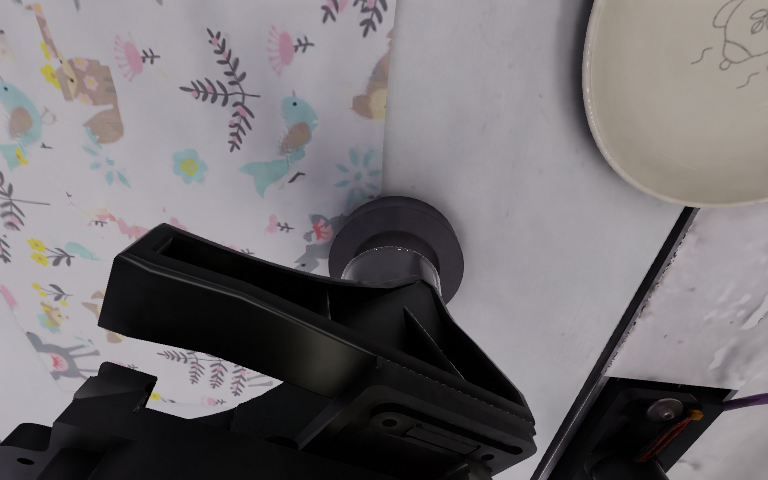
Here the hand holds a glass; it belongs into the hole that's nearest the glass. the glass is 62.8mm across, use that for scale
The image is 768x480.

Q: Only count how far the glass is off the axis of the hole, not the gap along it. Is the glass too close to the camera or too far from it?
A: Too close

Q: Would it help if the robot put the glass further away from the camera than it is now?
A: Yes

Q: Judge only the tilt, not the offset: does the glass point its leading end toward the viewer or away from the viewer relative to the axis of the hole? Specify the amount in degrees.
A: 7° toward

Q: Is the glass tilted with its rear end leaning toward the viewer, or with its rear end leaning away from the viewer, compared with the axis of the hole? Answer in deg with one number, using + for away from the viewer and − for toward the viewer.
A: +7

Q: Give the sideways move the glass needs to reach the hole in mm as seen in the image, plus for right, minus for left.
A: +3 mm

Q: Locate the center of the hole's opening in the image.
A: [395, 270]

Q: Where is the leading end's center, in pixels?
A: [390, 286]

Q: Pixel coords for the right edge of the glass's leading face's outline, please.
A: [439, 287]

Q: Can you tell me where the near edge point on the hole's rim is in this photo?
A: [397, 230]

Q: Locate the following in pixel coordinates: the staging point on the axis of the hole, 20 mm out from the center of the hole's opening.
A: [394, 286]

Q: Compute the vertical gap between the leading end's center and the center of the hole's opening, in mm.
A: 31

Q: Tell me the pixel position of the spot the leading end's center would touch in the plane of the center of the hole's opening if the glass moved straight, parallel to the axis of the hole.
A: [391, 261]
